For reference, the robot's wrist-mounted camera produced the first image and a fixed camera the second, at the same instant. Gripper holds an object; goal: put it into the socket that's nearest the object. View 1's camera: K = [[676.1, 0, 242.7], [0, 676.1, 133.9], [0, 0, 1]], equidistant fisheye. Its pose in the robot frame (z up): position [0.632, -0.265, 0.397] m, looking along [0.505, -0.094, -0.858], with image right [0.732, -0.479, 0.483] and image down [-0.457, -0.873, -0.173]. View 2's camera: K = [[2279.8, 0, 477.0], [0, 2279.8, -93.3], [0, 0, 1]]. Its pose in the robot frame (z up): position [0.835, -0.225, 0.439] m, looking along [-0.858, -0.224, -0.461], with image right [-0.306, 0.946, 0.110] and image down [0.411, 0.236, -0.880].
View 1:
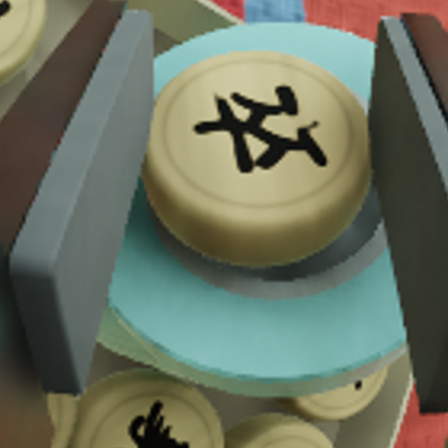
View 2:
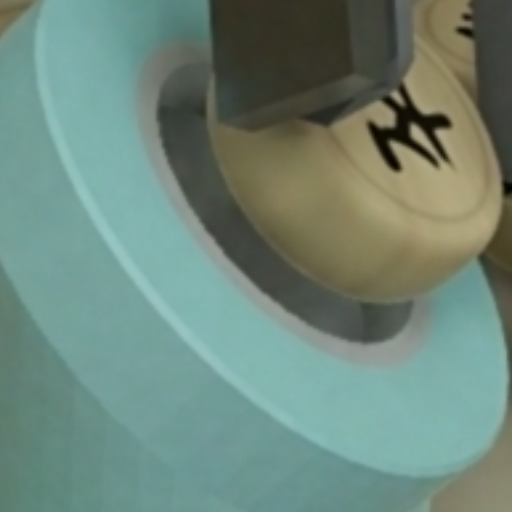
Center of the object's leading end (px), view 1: x=255, y=179
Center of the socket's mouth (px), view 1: x=276, y=173
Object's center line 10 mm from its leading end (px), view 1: x=258, y=131
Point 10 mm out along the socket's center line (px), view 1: x=275, y=131
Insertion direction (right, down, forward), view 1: [0.05, 0.55, 0.83]
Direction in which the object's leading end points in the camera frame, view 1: [-0.02, 0.63, 0.78]
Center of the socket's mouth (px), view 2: x=289, y=198
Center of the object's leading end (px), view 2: x=314, y=179
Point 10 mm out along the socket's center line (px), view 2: x=367, y=130
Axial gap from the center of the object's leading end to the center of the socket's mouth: 1.5 mm
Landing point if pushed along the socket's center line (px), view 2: x=303, y=189
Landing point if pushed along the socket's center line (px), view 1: x=255, y=185

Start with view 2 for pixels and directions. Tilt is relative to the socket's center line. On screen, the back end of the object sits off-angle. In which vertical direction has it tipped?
Down

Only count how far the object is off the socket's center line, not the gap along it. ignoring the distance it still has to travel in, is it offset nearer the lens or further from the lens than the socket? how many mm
further from the lens, 3.3 mm

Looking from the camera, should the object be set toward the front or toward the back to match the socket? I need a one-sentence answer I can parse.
It should be set toward the front.

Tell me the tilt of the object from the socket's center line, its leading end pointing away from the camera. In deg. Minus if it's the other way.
6.5

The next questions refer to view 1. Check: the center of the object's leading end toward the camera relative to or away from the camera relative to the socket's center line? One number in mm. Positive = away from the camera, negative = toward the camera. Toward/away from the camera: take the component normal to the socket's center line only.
-1.6

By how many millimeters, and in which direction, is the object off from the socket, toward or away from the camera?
1.6 mm toward the camera

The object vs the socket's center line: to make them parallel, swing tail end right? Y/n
No

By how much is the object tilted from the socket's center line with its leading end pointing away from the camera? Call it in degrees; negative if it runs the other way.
-5.0

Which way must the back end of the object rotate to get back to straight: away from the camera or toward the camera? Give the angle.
Toward the camera, 5.0°
